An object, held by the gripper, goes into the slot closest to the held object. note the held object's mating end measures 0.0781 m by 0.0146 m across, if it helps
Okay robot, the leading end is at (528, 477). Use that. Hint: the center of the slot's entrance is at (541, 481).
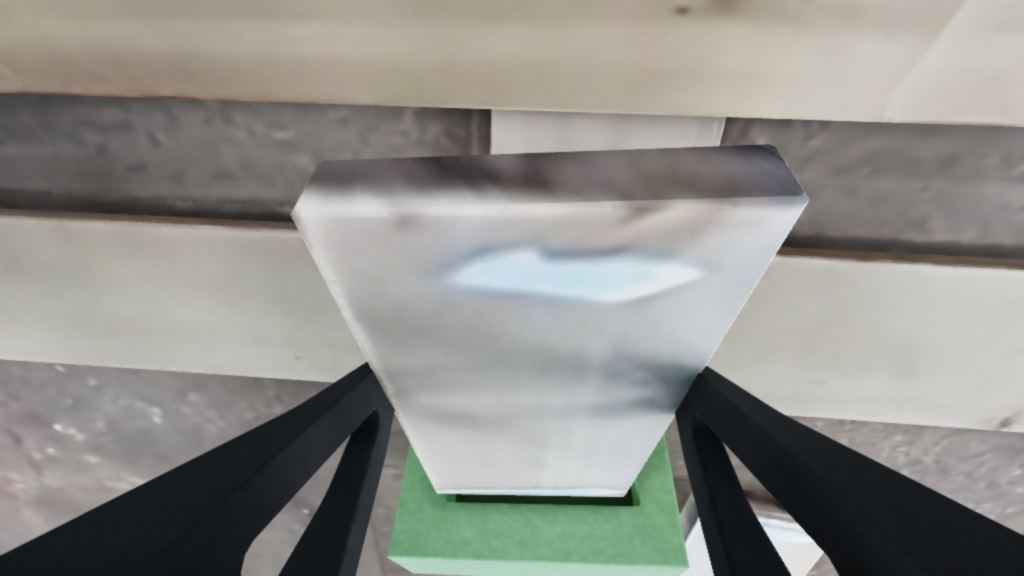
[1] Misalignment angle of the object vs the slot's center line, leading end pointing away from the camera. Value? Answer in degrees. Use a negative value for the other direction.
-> 1
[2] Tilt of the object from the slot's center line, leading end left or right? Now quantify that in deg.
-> 3° left
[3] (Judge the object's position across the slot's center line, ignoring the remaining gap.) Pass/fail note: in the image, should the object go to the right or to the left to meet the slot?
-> To the right
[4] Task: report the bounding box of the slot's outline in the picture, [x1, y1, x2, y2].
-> [445, 458, 641, 506]
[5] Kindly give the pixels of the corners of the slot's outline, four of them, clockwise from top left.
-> (451, 458), (634, 461), (641, 506), (445, 502)
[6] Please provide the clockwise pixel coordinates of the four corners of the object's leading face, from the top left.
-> (440, 458), (618, 462), (623, 498), (435, 494)
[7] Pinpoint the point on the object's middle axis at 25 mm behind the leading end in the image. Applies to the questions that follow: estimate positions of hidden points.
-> (528, 457)
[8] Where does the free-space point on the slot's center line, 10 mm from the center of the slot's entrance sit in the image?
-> (540, 473)
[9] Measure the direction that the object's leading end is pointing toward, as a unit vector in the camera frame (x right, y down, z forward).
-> [0.03, 0.64, 0.77]
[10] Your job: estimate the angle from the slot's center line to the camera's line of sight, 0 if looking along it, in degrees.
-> 17
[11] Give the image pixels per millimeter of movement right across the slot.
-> 2.3
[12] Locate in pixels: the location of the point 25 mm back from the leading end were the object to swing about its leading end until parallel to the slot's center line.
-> (524, 456)
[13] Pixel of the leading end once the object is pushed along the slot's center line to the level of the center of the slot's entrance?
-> (529, 481)
